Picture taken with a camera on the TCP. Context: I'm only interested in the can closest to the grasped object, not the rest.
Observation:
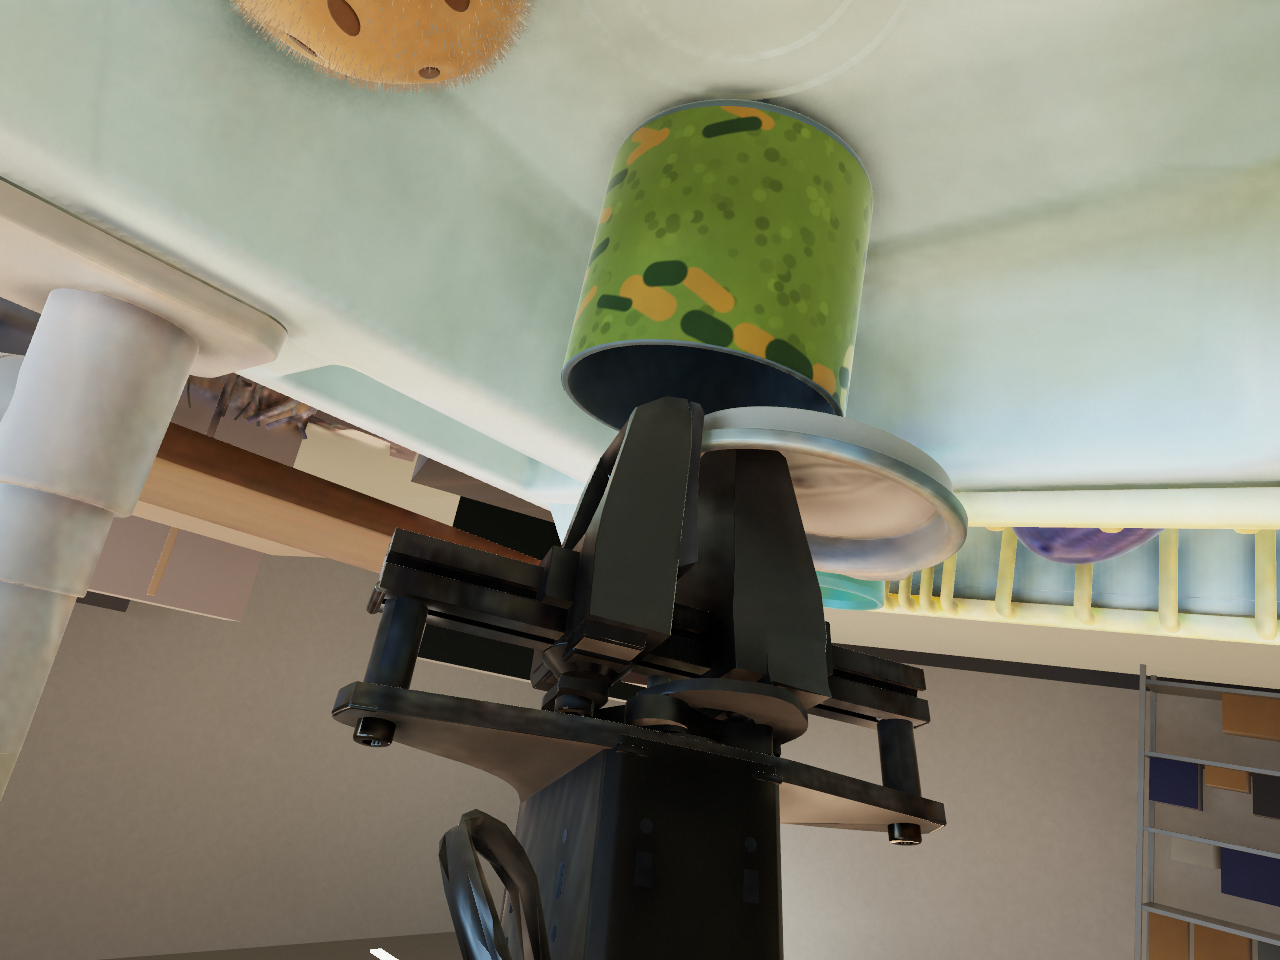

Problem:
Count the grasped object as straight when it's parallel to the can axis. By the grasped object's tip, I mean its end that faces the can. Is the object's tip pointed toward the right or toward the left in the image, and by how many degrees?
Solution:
Toward the right, 4°
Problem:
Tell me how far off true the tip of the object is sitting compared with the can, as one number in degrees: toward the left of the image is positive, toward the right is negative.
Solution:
-4°
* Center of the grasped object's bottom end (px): (808, 477)
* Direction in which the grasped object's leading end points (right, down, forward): [0.26, -0.89, 0.37]
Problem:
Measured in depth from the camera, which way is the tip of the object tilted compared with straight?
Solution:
Away from the camera
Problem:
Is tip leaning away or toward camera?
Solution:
away
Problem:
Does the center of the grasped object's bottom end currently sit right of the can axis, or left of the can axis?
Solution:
Right
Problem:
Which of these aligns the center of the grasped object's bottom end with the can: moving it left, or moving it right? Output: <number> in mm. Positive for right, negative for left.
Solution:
-25.5
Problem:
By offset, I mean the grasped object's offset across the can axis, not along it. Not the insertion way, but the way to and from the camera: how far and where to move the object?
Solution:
2.3 mm farther from the camera
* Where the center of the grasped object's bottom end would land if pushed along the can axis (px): (815, 423)
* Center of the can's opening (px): (699, 409)
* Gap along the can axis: 12.6 mm
